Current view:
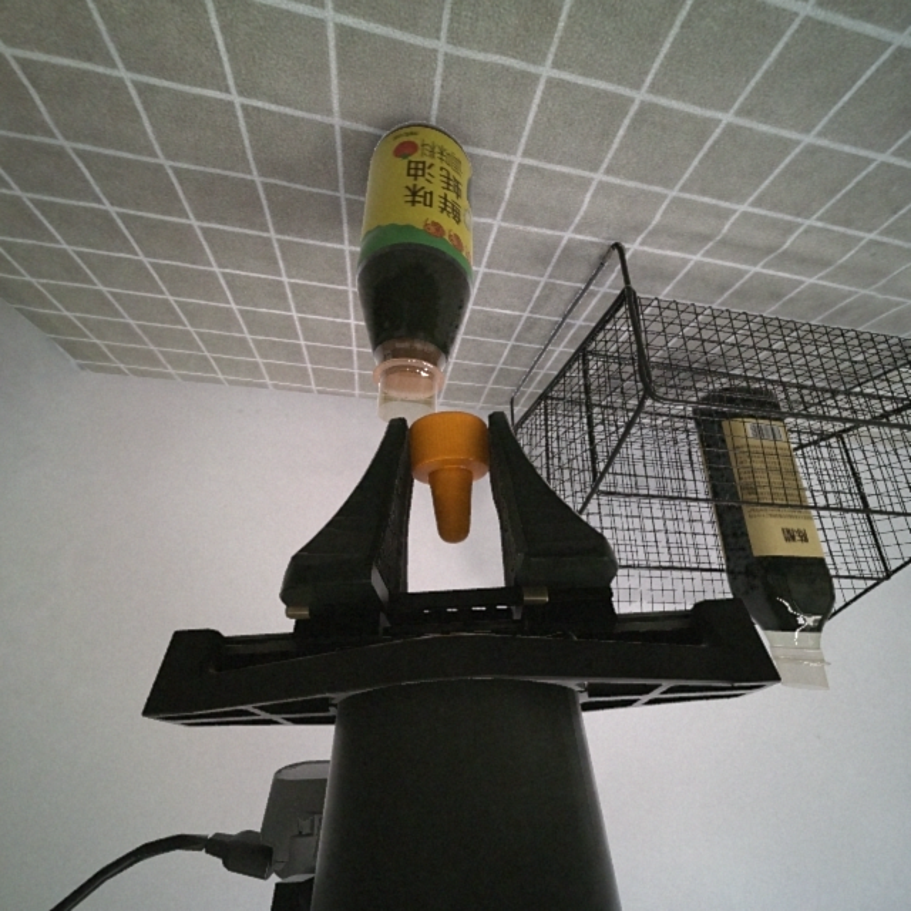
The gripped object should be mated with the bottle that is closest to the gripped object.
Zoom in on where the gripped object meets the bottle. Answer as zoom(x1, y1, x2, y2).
zoom(300, 270, 620, 590)
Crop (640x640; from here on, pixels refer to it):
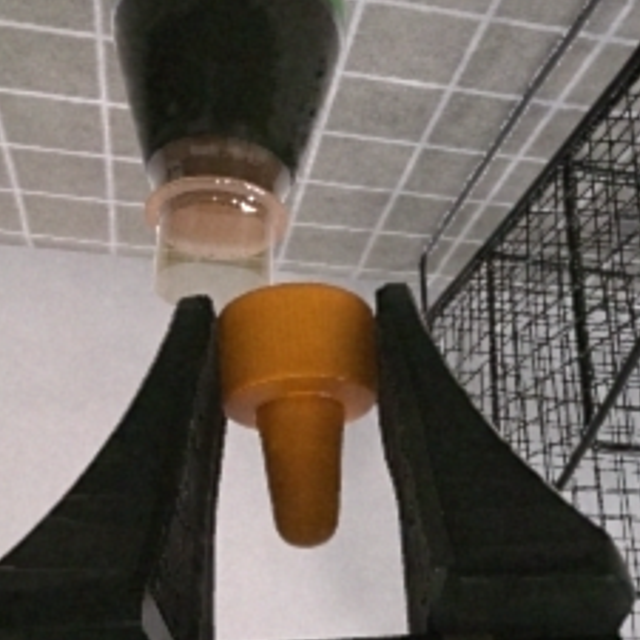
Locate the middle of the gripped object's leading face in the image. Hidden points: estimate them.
[294, 321]
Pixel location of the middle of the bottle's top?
[216, 231]
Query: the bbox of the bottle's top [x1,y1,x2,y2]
[155, 198, 275, 259]
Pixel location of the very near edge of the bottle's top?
[215, 198]
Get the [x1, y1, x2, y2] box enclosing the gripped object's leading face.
[214, 280, 373, 356]
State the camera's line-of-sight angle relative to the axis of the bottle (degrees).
59.9
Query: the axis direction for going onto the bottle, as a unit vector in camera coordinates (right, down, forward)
[0.02, -0.94, 0.35]
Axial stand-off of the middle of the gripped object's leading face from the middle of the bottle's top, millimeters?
25 mm
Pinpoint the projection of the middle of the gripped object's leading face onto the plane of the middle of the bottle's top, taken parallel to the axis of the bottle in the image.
[297, 212]
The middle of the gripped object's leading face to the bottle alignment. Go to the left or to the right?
left
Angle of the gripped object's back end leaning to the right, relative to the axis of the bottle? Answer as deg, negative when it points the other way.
4.1
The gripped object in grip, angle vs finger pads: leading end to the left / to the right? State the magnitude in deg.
0.5° left
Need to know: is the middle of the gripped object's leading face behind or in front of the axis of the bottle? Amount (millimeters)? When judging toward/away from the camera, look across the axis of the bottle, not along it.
10 mm in front
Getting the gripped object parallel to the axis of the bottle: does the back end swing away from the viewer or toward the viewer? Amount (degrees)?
3.9° away
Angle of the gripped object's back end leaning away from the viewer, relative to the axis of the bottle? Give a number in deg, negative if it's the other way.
-3.9
